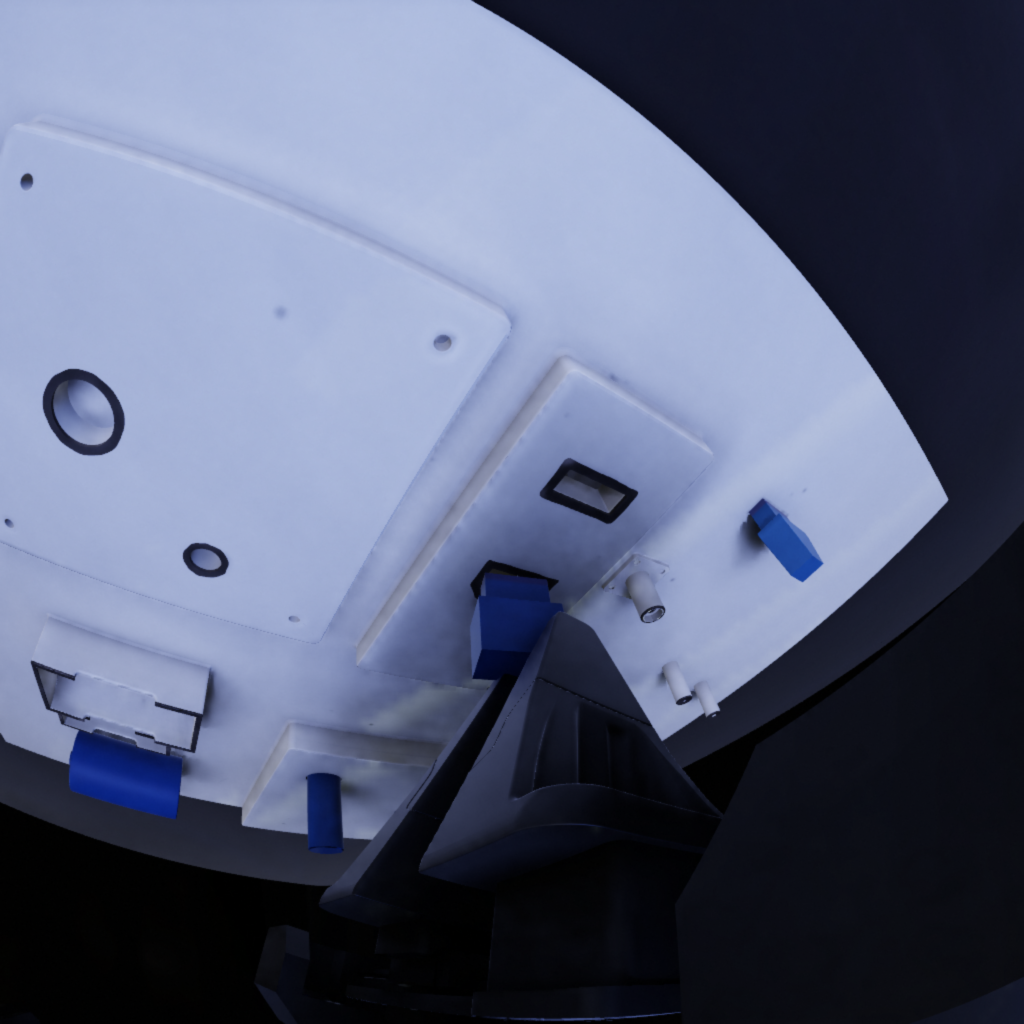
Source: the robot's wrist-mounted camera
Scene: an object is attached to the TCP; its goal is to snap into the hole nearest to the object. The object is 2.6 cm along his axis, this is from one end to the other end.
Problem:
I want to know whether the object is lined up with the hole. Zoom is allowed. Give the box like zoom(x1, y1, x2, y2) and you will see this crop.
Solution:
zoom(390, 510, 600, 720)
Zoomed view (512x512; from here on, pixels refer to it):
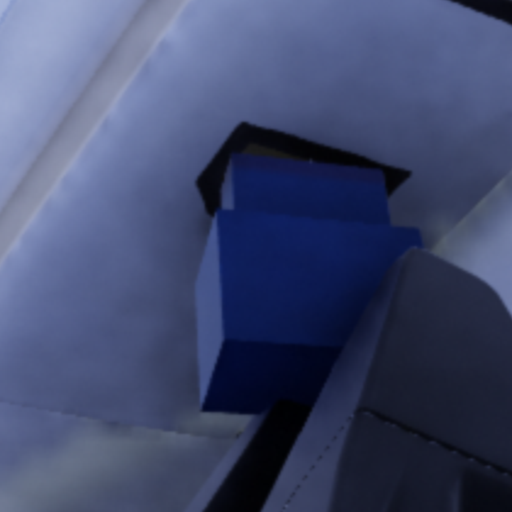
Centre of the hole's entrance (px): [294, 189]
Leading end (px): [299, 186]
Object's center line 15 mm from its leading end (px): [311, 294]
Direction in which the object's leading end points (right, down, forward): [-0.08, -0.63, 0.78]
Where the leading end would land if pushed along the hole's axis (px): [291, 155]
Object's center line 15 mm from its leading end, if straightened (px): [327, 297]
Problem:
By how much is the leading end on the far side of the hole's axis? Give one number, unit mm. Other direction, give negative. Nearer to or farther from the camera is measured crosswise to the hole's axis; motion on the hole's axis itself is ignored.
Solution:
-6.1
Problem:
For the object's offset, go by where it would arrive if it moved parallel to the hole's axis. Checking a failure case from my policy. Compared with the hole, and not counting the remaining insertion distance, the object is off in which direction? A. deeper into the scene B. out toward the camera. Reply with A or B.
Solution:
B
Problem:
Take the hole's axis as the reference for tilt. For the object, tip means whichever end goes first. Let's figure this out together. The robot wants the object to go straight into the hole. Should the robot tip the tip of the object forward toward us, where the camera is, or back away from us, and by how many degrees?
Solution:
Forward toward us, 4.3 degrees.
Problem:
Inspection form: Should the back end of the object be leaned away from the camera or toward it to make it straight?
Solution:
The back end should be leaned 4.3° away from the camera.
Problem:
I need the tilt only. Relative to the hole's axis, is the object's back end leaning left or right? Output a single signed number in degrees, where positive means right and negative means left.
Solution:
-5.9
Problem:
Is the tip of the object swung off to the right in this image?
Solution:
Yes.
